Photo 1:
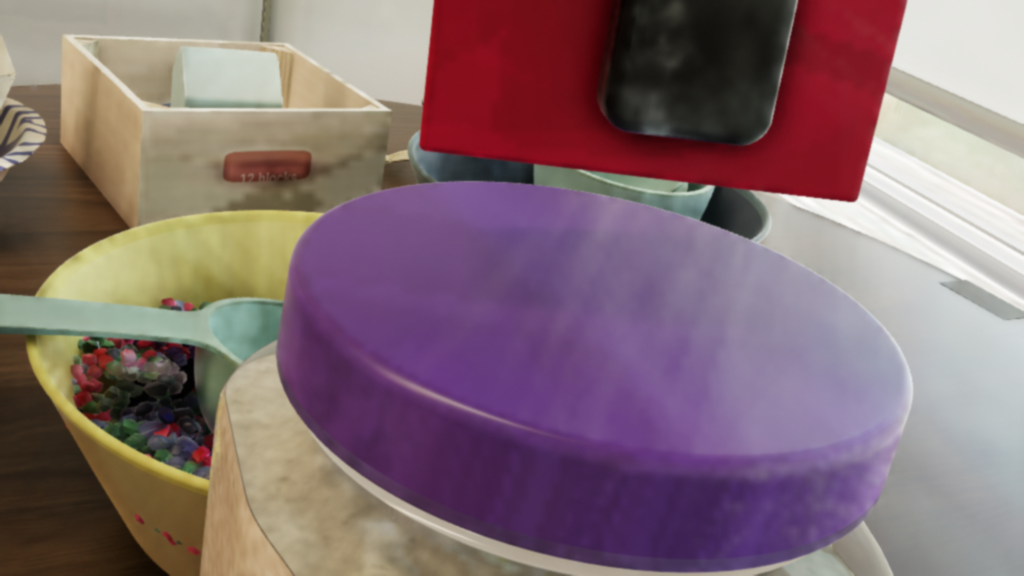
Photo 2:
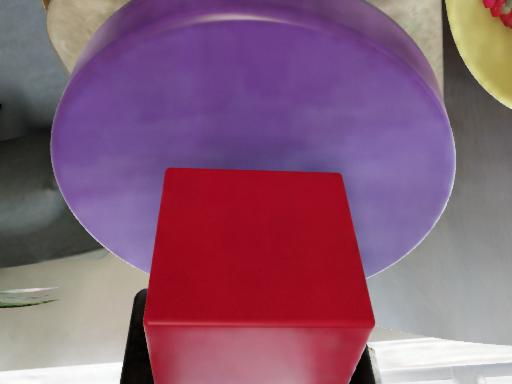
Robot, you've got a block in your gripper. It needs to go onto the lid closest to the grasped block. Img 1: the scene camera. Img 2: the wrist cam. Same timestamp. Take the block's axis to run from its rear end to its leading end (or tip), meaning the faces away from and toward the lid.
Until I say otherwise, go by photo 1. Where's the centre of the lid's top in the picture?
(605, 288)
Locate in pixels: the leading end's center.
(627, 152)
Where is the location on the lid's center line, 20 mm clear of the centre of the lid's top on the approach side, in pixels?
(635, 165)
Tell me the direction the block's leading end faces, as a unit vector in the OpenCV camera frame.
[-0.13, 0.93, 0.35]
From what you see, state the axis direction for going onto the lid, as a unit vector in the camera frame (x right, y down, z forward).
[-0.19, 0.90, 0.40]
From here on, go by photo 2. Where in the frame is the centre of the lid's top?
(252, 200)
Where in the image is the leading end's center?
(245, 274)
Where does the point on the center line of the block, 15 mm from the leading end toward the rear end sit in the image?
(247, 342)
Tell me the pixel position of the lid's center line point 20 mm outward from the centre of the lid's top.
(248, 272)
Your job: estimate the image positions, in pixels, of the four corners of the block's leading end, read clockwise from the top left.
(165, 165), (342, 169), (297, 345), (180, 345)
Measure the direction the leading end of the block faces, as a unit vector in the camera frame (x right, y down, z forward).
[-0.03, -0.71, 0.71]
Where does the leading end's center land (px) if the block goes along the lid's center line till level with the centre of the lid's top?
(250, 195)
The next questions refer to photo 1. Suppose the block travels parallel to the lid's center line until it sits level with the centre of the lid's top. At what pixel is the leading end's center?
(594, 287)
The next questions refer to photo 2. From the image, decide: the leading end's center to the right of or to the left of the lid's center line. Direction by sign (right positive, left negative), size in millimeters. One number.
-0.4
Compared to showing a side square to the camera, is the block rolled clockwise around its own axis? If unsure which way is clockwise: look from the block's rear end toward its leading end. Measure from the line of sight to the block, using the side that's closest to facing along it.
Yes
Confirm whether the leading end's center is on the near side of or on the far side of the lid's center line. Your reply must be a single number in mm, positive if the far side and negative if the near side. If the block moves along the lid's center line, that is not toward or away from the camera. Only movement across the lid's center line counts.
-1.7
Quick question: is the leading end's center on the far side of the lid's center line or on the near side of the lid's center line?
Near side
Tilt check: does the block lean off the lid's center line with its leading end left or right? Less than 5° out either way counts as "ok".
ok
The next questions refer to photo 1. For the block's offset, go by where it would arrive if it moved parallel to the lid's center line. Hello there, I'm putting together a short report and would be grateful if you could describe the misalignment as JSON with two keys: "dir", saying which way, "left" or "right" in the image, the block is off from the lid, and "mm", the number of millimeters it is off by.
{"dir": "left", "mm": 1.5}
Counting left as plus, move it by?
-1.5 mm
